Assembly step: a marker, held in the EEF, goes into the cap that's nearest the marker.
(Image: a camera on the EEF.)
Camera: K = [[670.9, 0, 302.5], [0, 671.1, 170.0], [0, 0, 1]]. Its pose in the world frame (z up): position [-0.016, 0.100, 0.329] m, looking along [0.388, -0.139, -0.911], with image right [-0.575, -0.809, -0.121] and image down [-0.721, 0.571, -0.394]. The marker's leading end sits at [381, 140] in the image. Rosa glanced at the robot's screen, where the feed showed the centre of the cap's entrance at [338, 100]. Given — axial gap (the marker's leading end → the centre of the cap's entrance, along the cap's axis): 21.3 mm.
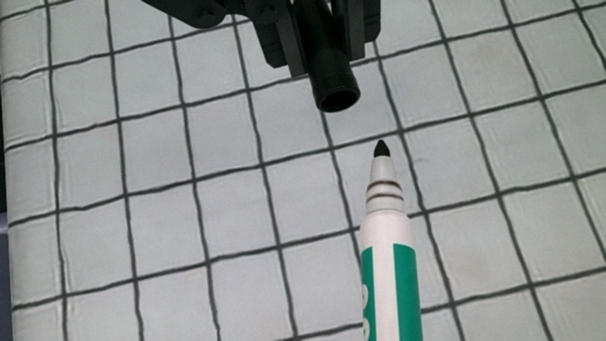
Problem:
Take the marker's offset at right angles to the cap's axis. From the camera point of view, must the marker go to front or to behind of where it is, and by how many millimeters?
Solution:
To behind, 3.6 mm
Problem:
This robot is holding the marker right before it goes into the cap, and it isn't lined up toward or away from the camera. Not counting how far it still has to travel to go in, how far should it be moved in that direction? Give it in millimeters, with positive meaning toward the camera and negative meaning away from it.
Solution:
-3.6 mm
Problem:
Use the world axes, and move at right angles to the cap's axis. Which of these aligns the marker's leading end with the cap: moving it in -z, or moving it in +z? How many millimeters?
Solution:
-z, 4.5 mm
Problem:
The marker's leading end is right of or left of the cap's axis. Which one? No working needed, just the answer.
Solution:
Right
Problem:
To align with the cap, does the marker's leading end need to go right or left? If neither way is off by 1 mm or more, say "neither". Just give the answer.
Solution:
Left
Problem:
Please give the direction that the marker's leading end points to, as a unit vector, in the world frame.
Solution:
[0.81, -0.57, -0.14]
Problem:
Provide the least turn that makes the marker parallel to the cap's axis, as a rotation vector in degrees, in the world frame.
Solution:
[-3, -7, 13]
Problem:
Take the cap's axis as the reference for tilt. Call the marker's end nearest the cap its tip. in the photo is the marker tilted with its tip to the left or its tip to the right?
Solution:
right
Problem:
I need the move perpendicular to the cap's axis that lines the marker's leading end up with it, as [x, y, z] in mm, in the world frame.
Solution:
[3.2, 8.3, -4.5]
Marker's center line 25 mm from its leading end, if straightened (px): [404, 209]
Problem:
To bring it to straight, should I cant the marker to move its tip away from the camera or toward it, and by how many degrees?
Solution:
Tip toward the camera, 9°
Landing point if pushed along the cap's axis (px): [363, 87]
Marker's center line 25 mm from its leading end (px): [385, 207]
